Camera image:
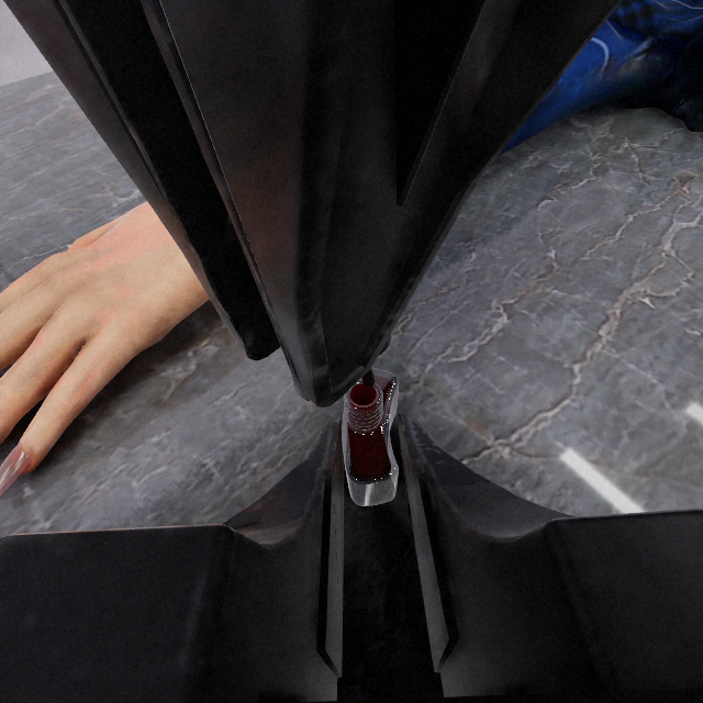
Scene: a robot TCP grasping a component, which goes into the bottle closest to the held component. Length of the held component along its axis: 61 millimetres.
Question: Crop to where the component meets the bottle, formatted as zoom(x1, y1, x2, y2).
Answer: zoom(330, 330, 440, 440)
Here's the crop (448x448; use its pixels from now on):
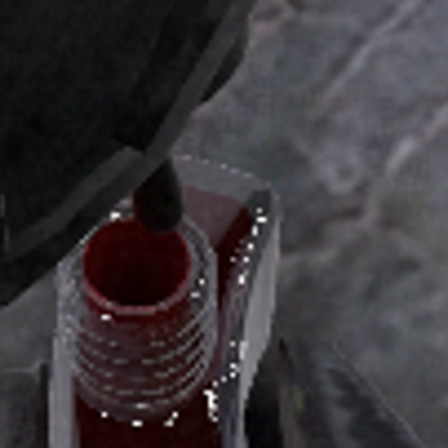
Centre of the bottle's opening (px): (136, 261)
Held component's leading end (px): (160, 216)
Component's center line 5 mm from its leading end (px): (154, 182)
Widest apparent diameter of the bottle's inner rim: 101 px
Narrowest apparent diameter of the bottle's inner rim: 87 px
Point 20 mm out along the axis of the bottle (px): (117, 97)
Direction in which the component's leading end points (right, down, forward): [0.13, 0.53, 0.84]
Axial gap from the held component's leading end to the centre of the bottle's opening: 1.9 mm
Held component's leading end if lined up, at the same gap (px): (134, 247)
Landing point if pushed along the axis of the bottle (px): (161, 229)
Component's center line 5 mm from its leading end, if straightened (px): (157, 177)
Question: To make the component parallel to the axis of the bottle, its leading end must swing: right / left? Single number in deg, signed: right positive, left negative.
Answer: -3
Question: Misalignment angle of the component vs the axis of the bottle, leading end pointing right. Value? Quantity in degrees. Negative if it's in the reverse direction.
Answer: 3
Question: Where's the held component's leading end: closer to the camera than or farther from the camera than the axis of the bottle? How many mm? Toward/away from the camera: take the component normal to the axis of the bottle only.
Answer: 2.5 mm farther
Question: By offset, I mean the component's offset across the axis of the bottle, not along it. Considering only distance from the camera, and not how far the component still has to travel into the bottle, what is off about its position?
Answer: It is too far from the camera
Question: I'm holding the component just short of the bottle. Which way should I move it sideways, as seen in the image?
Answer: Left.
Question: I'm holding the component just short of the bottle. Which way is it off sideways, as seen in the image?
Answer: Right.
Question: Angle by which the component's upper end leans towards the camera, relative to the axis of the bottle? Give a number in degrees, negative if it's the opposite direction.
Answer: 4
